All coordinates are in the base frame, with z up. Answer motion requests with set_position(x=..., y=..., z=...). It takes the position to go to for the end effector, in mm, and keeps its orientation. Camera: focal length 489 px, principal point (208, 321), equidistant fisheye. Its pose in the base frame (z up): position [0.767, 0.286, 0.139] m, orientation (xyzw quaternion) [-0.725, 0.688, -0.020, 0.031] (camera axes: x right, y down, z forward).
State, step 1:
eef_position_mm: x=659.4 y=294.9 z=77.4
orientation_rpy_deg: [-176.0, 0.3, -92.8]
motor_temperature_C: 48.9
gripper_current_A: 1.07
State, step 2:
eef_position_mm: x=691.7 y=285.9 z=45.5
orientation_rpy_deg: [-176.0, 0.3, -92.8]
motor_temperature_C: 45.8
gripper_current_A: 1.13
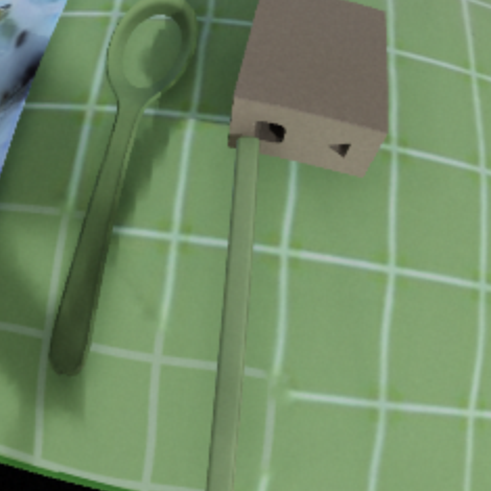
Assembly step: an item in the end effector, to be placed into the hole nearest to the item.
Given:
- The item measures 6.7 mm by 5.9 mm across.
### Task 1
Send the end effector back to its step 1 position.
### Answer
set_position(x=659.4, y=294.9, z=77.4)

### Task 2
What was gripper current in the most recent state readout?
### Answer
1.13 A

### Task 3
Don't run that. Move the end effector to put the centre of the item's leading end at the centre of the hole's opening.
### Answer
set_position(x=693.5, y=280.4, z=49.1)
